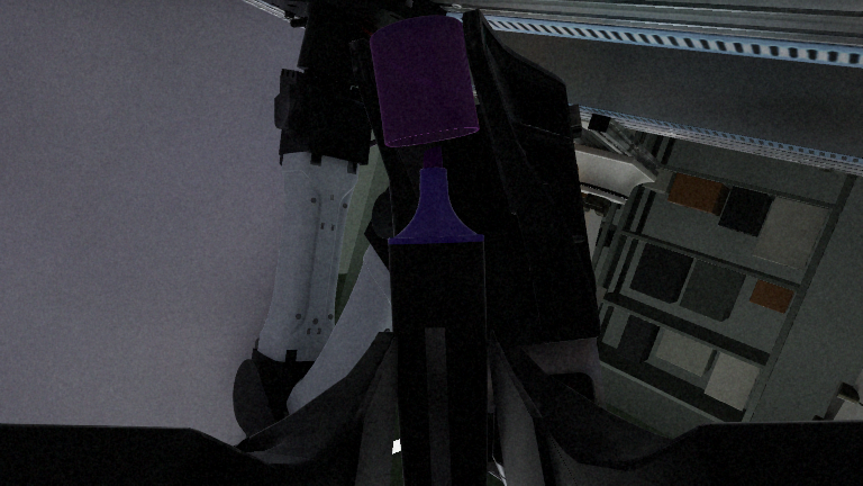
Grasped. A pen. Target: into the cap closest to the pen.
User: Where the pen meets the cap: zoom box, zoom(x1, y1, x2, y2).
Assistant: zoom(330, 100, 480, 250)
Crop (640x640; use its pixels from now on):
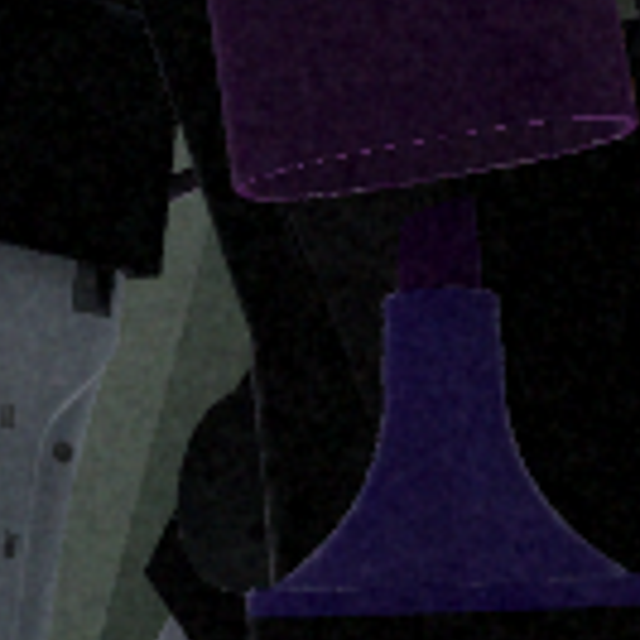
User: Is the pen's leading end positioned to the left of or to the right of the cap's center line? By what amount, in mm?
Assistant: 0 mm
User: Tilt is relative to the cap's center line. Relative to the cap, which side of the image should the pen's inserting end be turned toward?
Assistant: Left
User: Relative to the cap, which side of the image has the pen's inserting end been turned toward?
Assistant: Right
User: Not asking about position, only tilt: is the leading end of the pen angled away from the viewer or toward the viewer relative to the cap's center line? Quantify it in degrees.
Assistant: away, 1°
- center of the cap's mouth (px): (436, 159)
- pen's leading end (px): (438, 196)
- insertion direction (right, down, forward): [-0.16, -0.99, -0.04]
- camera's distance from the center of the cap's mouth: 14.7 cm
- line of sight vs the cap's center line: 81°
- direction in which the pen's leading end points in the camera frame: [-0.04, -1.00, -0.02]
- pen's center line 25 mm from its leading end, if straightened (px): (496, 565)
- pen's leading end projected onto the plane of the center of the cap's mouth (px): (433, 165)
